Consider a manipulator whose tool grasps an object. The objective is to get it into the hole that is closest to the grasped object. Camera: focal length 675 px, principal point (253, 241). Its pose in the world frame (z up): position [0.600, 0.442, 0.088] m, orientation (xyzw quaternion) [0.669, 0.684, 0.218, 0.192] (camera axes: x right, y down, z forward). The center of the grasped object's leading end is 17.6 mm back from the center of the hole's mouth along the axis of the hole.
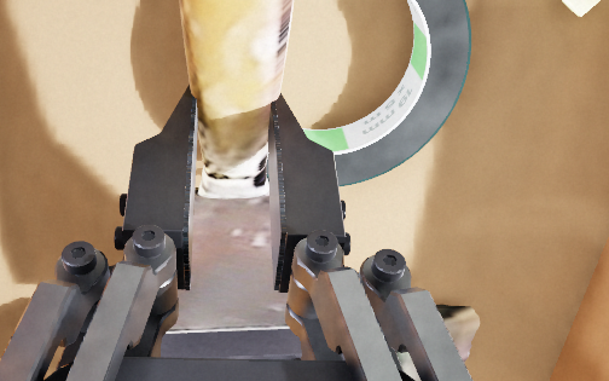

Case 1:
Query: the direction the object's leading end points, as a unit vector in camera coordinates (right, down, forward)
[-0.02, 0.66, 0.75]
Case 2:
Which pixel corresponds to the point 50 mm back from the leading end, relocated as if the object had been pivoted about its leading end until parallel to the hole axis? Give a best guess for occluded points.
(233, 244)
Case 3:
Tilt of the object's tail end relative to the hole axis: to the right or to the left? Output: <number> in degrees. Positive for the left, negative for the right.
1
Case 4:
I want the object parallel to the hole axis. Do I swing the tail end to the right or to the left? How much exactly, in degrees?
right, 1°
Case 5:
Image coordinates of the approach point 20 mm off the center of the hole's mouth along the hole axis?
(240, 332)
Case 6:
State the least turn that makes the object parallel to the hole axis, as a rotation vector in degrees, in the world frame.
[0, -1, -1]
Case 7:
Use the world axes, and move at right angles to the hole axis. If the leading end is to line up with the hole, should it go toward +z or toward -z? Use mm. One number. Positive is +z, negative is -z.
2
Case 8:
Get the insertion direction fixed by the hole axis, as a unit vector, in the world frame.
[0.97, 0.00, -0.24]
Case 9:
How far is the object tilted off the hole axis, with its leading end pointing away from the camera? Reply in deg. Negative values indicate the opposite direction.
1
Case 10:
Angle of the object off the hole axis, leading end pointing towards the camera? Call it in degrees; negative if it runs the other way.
-1
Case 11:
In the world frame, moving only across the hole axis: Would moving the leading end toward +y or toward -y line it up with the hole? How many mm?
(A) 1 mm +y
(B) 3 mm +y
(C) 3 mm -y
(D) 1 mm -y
B
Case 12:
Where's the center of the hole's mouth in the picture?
(239, 360)
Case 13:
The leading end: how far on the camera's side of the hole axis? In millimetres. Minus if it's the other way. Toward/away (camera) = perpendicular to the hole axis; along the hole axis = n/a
-2
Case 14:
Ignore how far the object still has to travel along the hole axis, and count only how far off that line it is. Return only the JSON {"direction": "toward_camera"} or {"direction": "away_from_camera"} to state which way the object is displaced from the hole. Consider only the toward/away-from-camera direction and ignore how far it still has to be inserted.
{"direction": "away_from_camera"}
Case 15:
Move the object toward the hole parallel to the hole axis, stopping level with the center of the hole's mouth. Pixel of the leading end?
(230, 355)
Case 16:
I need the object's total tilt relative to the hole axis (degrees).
1°
